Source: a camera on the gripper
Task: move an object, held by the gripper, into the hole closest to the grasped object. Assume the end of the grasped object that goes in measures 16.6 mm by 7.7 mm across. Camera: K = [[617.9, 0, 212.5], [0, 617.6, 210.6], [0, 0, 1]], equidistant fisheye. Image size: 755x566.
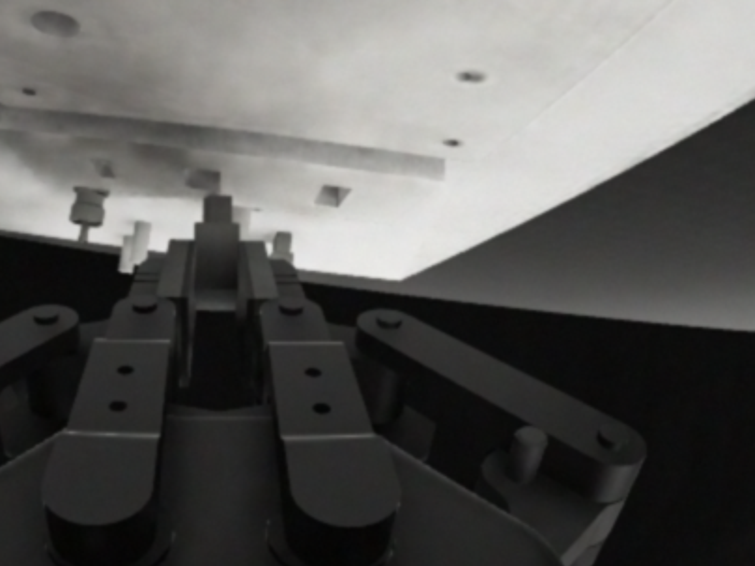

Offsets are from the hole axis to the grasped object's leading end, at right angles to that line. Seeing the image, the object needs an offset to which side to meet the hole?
The left
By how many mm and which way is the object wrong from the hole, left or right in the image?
5.4 mm right
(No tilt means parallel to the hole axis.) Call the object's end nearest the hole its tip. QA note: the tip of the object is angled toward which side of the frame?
Left
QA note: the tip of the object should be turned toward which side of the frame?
Right
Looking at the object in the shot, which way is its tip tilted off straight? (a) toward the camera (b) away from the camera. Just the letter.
b
